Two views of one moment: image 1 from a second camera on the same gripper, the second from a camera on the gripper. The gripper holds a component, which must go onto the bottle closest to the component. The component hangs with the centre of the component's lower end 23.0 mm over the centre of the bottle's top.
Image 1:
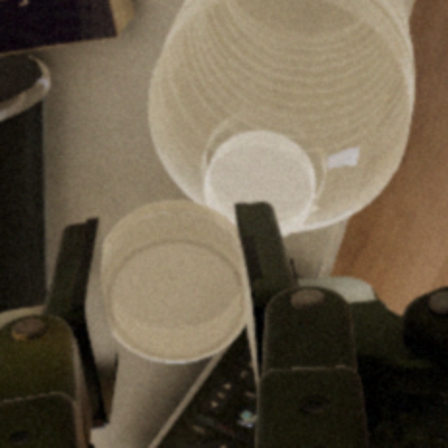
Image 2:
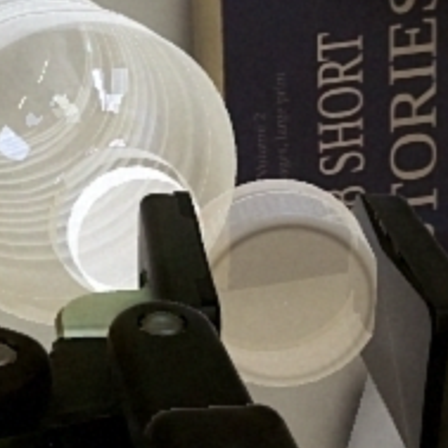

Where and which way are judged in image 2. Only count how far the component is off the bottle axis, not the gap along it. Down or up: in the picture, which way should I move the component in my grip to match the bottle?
down
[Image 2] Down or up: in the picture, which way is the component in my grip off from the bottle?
up
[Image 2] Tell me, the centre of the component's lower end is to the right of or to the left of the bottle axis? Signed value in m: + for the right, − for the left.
0.0126
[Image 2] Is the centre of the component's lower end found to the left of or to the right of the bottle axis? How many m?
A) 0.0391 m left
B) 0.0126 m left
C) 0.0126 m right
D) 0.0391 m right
C
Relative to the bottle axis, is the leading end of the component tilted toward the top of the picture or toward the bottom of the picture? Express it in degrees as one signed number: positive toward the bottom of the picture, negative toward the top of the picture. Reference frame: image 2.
-5
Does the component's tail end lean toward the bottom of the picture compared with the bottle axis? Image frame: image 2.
yes
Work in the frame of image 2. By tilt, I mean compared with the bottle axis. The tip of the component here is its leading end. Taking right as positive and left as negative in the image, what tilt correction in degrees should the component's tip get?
-12°
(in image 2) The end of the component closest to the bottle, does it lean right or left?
It leans right.
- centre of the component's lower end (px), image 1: (175, 270)
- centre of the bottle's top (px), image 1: (258, 193)
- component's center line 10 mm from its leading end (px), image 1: (175, 297)
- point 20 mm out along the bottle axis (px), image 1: (244, 247)
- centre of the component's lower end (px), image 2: (270, 267)
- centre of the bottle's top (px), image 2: (141, 241)
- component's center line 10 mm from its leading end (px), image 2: (284, 299)
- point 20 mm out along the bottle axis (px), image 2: (180, 286)
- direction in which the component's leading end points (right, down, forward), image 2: [0.01, -0.32, 0.95]
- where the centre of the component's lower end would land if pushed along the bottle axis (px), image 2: (215, 218)
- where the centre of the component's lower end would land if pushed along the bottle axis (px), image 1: (197, 207)
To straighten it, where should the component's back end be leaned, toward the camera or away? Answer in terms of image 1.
It should be leaned away from the camera.
